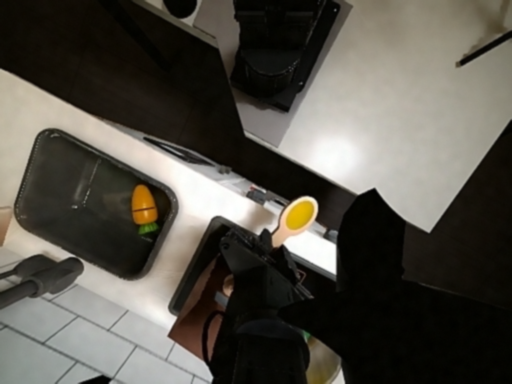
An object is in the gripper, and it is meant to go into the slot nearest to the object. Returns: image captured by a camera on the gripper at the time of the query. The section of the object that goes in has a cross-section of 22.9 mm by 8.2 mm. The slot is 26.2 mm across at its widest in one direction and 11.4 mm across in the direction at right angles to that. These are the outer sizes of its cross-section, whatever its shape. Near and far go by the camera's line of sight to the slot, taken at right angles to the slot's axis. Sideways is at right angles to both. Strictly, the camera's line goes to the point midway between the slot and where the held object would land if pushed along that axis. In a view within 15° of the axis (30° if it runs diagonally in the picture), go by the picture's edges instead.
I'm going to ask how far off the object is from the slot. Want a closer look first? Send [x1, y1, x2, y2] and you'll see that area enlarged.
[200, 250, 300, 350]
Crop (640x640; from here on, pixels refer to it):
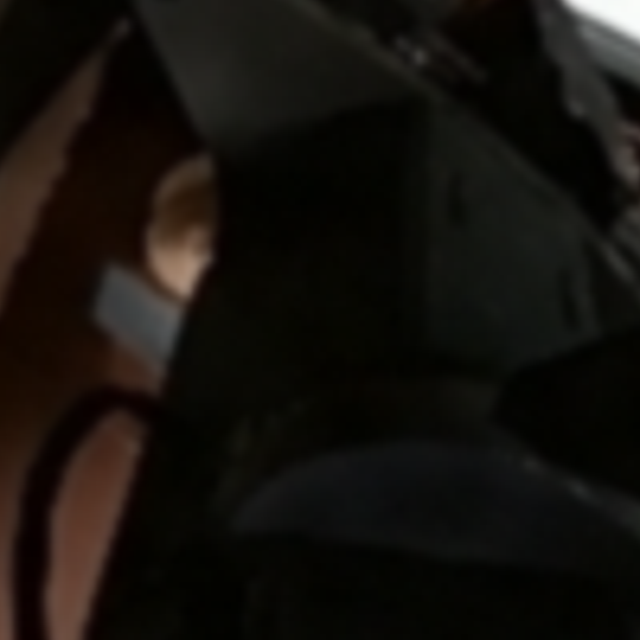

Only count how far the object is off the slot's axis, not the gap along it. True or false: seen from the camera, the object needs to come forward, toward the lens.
True

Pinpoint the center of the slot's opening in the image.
x=160, y=332

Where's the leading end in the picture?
x=169, y=270

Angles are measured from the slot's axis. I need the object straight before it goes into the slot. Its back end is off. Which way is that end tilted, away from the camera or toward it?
Away from the camera.

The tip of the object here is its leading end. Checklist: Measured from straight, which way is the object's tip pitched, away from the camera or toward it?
The tip is pitched 5° toward the camera.

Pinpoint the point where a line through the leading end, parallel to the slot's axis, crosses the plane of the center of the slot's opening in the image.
x=163, y=276

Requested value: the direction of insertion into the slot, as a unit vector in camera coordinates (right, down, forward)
[-0.65, 0.75, 0.11]

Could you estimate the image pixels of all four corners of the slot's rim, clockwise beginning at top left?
x=110, y=262, x=223, y=346, x=213, y=406, x=92, y=317
